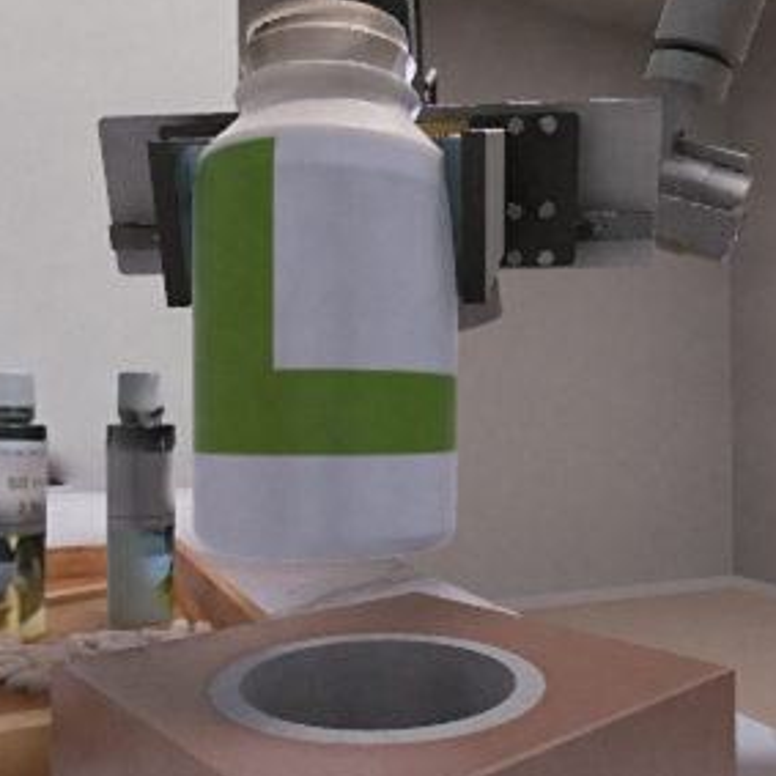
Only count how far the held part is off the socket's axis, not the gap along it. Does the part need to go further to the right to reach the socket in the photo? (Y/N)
Y
